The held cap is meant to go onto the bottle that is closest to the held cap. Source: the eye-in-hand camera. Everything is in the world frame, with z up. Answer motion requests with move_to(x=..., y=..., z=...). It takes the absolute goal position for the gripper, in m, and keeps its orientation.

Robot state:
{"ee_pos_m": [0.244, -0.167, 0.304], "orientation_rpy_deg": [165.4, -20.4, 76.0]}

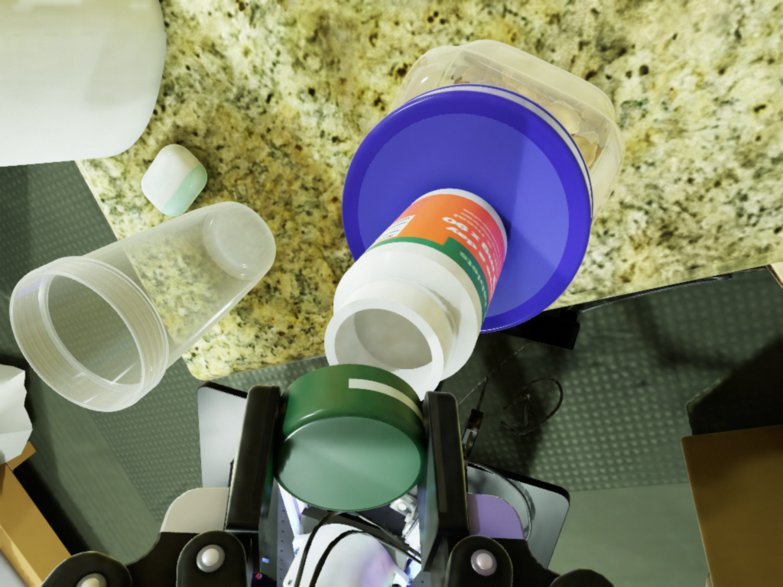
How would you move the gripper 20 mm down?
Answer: move_to(x=0.244, y=-0.167, z=0.284)
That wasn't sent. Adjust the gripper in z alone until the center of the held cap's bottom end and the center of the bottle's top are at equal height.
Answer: move_to(x=0.244, y=-0.167, z=0.276)
